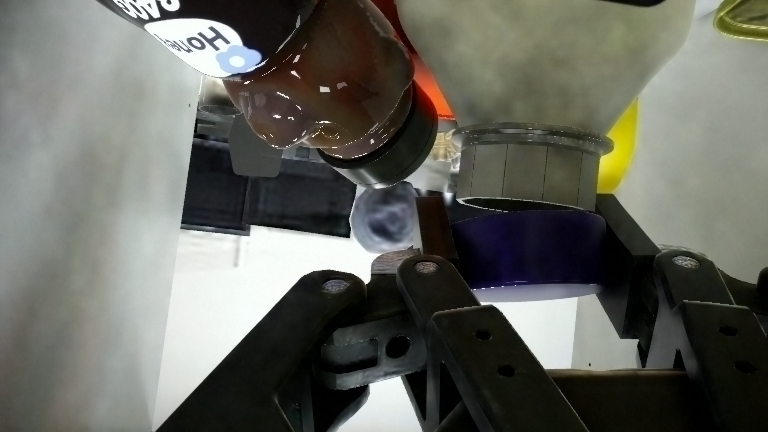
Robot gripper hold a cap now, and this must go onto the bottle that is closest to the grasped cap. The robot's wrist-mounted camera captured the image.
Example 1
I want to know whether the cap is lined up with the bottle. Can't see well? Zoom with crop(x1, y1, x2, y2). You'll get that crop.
crop(370, 90, 670, 390)
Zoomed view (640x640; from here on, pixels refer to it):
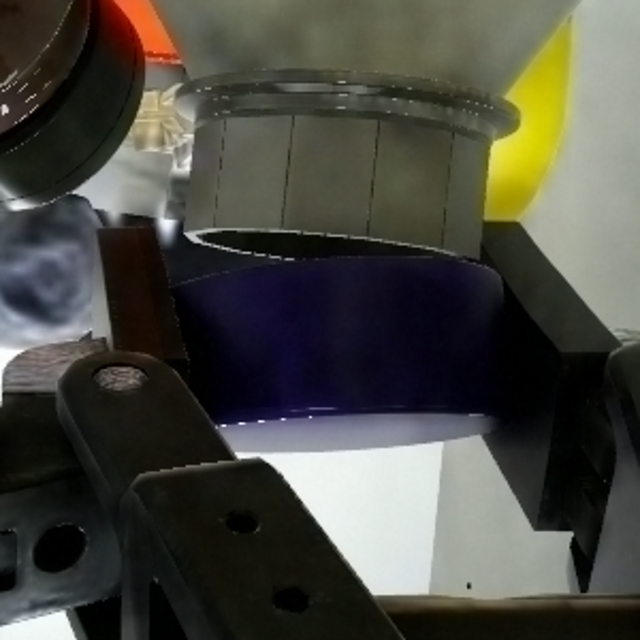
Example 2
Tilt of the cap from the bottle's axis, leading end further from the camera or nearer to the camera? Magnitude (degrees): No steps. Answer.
8° further
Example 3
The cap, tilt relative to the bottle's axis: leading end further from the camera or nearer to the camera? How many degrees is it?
8° further
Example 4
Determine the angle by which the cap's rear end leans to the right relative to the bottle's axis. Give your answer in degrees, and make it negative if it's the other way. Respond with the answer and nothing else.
10
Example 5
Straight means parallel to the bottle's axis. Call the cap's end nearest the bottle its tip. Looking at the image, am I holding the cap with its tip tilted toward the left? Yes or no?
Yes
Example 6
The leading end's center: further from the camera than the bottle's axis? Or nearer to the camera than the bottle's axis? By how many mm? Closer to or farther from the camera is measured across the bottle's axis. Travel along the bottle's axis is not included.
Unclear from this view: probably between 11.0 mm nearer and 0.0 mm. A closer look or another angle would help.
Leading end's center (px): (320, 293)
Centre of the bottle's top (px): (327, 251)
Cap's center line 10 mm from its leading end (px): (326, 377)
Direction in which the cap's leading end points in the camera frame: [-0.02, -0.97, 0.24]
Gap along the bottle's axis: 5.4 mm
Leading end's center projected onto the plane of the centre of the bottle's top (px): (325, 248)
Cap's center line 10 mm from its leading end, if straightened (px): (311, 377)
